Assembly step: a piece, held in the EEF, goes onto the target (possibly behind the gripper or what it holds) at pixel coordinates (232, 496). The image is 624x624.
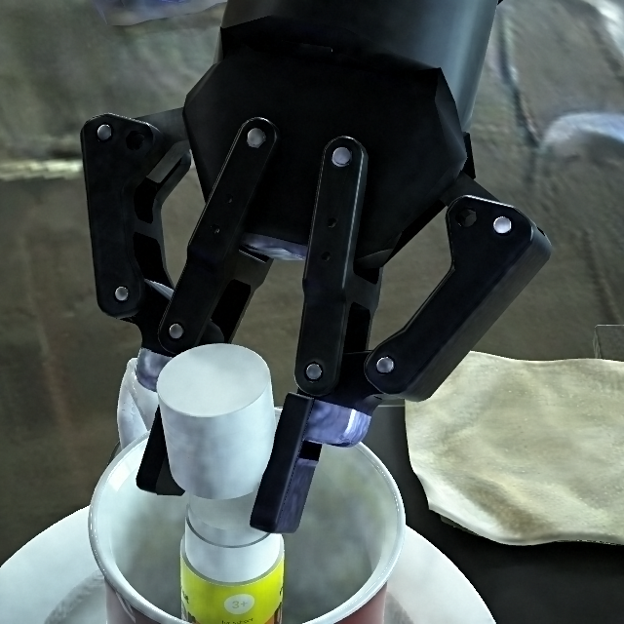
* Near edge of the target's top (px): (232, 529)
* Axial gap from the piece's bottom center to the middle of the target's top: 12.0 mm
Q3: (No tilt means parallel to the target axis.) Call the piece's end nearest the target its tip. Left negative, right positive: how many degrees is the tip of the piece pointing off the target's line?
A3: 6°
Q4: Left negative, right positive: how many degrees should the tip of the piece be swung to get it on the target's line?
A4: -6°
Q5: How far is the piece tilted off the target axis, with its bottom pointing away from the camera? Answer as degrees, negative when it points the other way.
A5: -1
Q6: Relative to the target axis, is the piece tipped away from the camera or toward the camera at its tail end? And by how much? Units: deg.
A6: Away, 1 deg
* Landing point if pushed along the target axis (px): (224, 491)
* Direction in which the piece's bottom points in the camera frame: [0.07, 0.79, 0.61]
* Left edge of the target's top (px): (188, 496)
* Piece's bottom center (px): (224, 460)
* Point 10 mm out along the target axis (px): (233, 471)
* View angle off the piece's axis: 47 deg
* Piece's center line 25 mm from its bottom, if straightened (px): (225, 393)
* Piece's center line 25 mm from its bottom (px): (215, 392)
